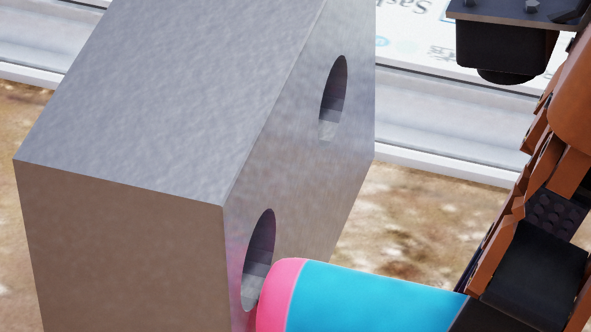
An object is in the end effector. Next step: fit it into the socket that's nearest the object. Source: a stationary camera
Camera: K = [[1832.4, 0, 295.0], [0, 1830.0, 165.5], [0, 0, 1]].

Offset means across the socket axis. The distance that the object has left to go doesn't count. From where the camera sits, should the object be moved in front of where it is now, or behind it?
in front
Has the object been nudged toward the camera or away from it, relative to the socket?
Away from it
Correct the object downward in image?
No
